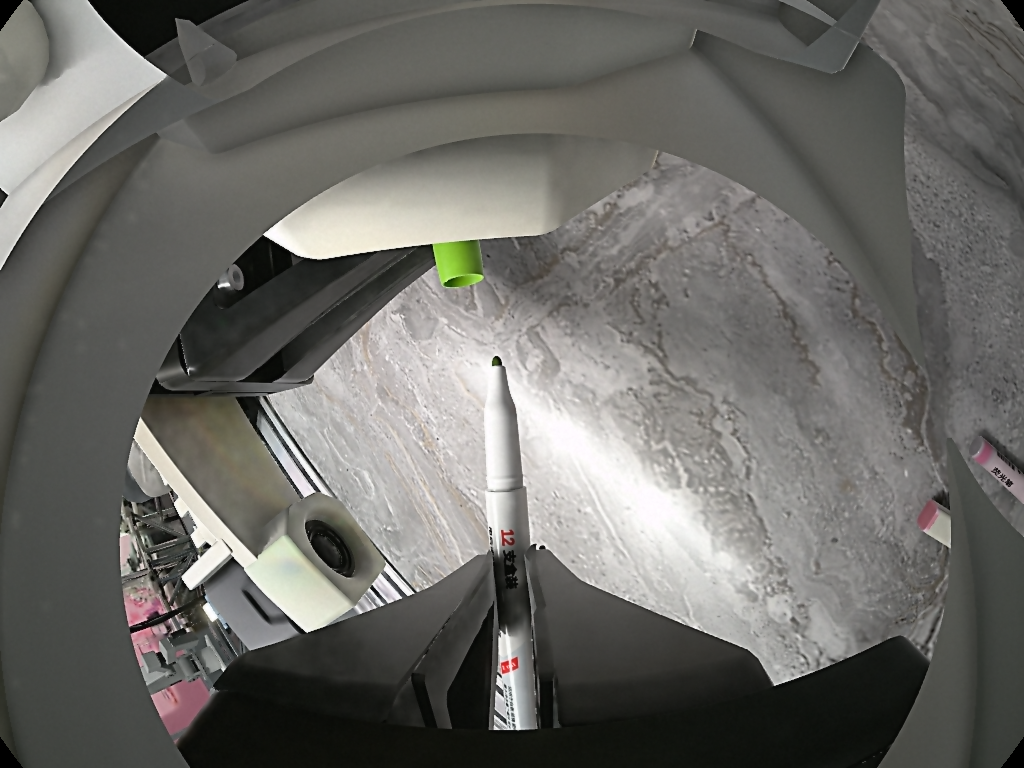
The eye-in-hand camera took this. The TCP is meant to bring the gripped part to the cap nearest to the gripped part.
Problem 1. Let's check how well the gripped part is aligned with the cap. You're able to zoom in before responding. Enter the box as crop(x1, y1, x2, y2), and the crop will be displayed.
crop(320, 240, 590, 510)
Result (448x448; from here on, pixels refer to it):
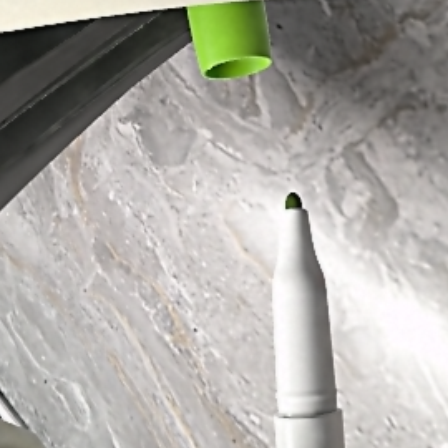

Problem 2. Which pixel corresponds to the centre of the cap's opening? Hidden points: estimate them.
[237, 68]

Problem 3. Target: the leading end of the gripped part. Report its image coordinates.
[292, 192]

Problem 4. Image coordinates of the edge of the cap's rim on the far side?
[239, 76]

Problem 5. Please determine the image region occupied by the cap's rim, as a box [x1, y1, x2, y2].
[206, 57, 267, 78]

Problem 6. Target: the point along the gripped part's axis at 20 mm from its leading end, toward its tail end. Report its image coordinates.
[302, 328]

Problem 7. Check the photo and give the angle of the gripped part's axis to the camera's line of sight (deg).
81

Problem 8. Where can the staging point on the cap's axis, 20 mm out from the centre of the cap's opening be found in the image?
[261, 196]

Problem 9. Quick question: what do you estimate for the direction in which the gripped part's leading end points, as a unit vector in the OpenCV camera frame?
[-0.07, -0.99, 0.10]

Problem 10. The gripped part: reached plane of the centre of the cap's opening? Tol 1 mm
no

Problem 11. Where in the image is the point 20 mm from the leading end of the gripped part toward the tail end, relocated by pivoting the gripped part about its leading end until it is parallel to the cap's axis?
[319, 325]

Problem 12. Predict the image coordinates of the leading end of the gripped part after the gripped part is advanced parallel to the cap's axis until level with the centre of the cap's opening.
[266, 62]

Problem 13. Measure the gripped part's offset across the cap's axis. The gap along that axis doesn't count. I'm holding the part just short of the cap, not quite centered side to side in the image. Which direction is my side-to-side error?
Rightward.

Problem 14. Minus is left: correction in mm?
-4.6 mm

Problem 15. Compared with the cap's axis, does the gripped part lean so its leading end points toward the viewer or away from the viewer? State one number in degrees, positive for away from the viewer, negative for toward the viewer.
4

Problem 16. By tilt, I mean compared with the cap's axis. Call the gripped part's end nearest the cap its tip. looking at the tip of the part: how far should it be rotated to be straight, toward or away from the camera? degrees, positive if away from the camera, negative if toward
-4°

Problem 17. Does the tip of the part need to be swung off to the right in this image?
No.
